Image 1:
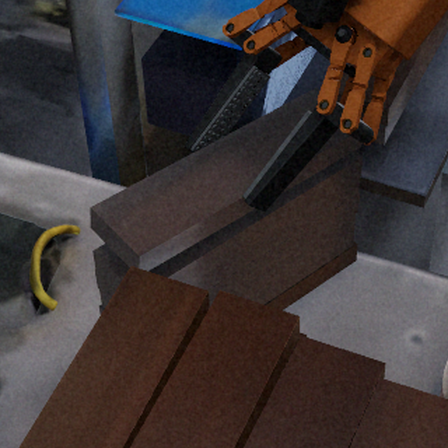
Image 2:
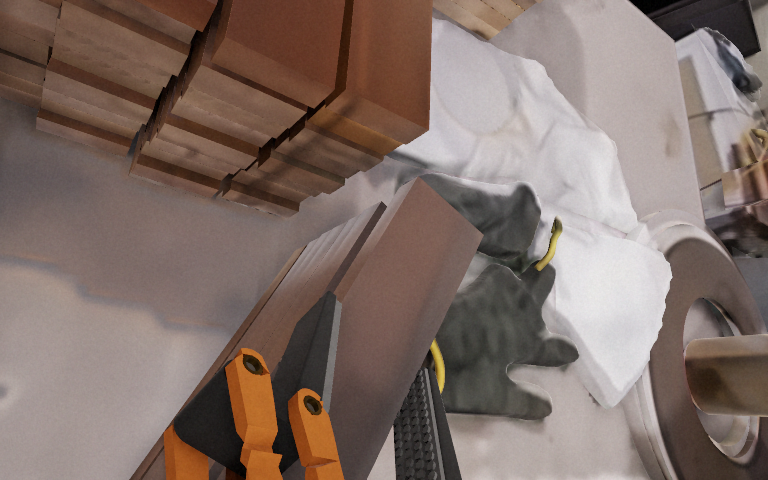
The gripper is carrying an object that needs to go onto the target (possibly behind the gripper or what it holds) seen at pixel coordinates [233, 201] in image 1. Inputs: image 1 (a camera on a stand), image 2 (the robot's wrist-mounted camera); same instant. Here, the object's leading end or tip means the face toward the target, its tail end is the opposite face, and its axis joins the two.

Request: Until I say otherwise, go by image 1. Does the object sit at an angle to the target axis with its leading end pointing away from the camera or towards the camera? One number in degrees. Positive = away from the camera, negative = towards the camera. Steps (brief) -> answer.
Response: If it were straight, the object would be seen about 45° from end-on
It's seen about 44° from end-on
Its tail end leans 45 - 44 = 1° towards the camera, so its leading end points away from the camera
Answer: 1
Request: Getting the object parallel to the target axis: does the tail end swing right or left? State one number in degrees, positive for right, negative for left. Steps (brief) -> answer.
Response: Leading end at x=232, y=185
10 mm back along its center line: x=233, y=173
If it were straight, that would be at x=232, y=173
The difference has a component of 1.7 px right
At about 1.68 px/mm, that's 1.7 / 1.68 = 1.0 mm
Its tail end leans asin(1.0 / 10) = 6° that way, so its leading end points left
Answer: -6
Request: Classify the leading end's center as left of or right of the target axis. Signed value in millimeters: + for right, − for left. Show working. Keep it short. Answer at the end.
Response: Leading end at x=232, y=185, target at x=233, y=201
Gap along the axis ≈ 14.4 mm
Pushed straight on, it lands at x=233, y=202
Its miss has a component of 0.1 px right
Scale that way ≈ 1.64 px/mm
Offset = 0.1 / 1.64 = 0.1 mm
Answer: 0.1
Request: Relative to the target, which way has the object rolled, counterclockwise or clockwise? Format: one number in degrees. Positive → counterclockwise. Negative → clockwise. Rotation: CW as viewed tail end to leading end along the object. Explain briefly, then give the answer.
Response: Across its leading end, its midline runs from x=114, y=251 to x=336, y=127
Matched to the target, that would run from x=112, y=249 to x=338, y=128
So it's rolled about 1° counterclockwise
Answer: 1
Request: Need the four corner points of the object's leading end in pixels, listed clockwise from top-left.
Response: x=90, y=227, x=313, y=107, x=361, y=147, x=138, y=276
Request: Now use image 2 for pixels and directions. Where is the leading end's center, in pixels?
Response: x=347, y=365
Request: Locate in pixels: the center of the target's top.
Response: x=331, y=366
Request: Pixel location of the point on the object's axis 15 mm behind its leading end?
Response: x=364, y=364
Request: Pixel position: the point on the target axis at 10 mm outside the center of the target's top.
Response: x=343, y=366
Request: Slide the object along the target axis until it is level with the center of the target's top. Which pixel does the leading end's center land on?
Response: x=331, y=366
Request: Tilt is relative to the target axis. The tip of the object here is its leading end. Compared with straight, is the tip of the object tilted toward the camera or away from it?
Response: The tip is tilted 6° away from the camera.
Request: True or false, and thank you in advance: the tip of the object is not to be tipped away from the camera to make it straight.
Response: True
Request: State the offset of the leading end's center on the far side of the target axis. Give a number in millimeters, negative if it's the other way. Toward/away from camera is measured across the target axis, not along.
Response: -0.1
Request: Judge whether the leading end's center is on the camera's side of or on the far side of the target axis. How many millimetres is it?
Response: camera's side, 0.1 mm
